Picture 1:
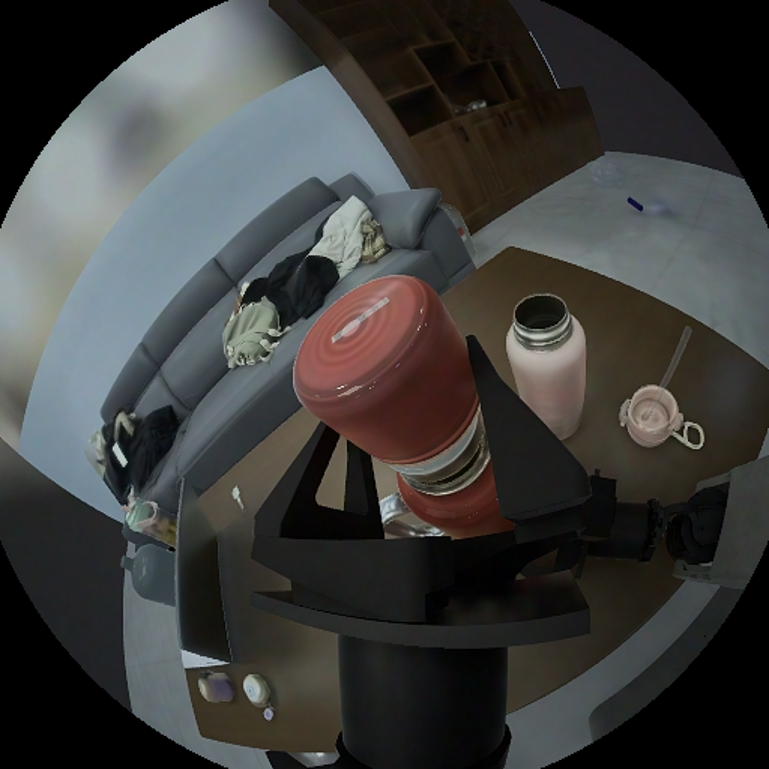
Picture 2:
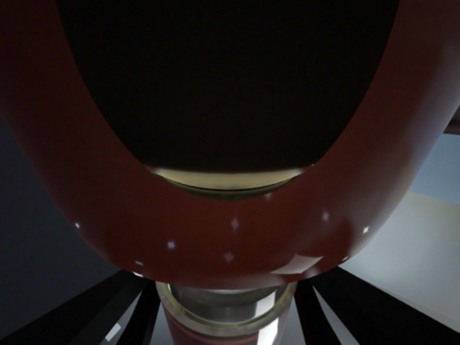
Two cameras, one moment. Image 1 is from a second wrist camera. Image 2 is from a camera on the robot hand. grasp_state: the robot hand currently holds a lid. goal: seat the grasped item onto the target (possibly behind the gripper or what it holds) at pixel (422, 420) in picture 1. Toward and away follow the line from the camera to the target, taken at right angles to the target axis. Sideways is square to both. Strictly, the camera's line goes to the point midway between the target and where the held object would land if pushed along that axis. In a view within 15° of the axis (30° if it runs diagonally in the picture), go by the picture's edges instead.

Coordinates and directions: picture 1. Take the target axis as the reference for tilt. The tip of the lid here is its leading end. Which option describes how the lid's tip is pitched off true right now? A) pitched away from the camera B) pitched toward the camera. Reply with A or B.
A
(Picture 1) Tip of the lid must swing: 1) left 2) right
1
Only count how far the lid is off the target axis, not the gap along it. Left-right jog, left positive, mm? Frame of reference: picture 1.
3 mm
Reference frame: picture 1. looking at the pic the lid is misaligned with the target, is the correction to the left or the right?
to the left
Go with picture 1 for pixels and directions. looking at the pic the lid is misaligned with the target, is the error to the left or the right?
to the right
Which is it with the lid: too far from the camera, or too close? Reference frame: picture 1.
Too far from the camera, 5 mm.
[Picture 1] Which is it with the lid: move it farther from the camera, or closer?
Move it closer to the camera, 5 mm.
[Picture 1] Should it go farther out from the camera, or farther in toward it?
Farther in toward the camera, 5 mm.
